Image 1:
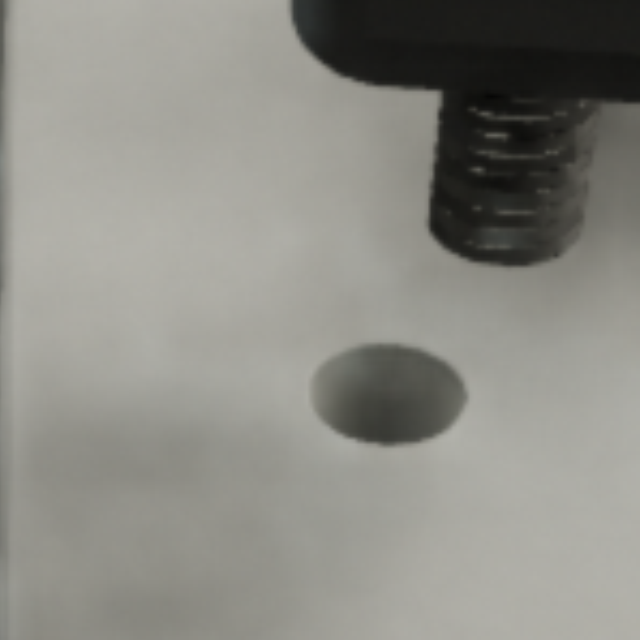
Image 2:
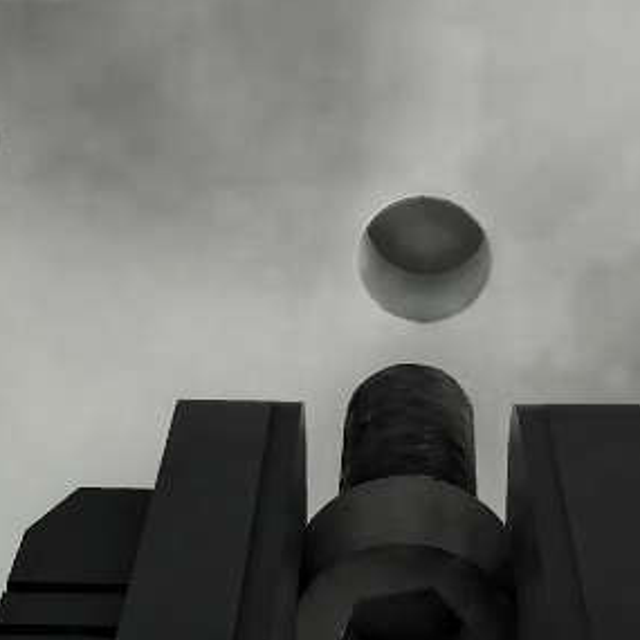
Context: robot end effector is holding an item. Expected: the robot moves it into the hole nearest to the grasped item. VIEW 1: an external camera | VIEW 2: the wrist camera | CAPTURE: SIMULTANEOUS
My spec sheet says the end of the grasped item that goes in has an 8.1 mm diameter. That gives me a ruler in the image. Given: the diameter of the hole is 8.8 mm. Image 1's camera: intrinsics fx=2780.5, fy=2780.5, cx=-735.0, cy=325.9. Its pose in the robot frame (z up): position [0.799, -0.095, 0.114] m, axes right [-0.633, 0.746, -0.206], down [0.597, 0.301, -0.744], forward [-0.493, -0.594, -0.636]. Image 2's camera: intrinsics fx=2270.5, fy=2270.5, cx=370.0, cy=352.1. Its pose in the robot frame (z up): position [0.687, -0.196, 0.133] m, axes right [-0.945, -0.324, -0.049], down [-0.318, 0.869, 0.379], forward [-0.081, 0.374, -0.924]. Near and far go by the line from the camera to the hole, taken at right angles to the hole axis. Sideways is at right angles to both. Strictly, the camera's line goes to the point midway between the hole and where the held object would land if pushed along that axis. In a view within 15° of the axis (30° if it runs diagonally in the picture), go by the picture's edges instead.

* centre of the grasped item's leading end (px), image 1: [504, 228]
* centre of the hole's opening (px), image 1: [386, 392]
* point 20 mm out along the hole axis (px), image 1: [403, 138]
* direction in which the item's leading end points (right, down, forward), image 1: [0.18, 0.76, 0.63]
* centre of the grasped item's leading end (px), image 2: [409, 420]
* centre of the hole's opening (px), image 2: [423, 260]
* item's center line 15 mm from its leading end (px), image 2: [407, 531]
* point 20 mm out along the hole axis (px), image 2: [414, 373]
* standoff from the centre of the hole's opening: 14 mm
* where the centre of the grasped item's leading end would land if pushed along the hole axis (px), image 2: [416, 337]
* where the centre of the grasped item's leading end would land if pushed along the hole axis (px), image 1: [486, 407]

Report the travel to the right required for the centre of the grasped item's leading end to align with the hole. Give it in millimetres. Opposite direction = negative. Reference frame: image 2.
0

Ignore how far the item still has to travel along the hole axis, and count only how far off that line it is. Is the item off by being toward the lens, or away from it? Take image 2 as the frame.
Away from the lens, 6 mm.

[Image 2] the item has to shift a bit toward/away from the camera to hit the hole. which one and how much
toward, 6 mm

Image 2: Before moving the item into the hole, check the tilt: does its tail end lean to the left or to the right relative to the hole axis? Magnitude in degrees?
right, 1°

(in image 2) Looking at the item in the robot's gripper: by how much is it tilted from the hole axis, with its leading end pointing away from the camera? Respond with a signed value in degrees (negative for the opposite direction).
-1
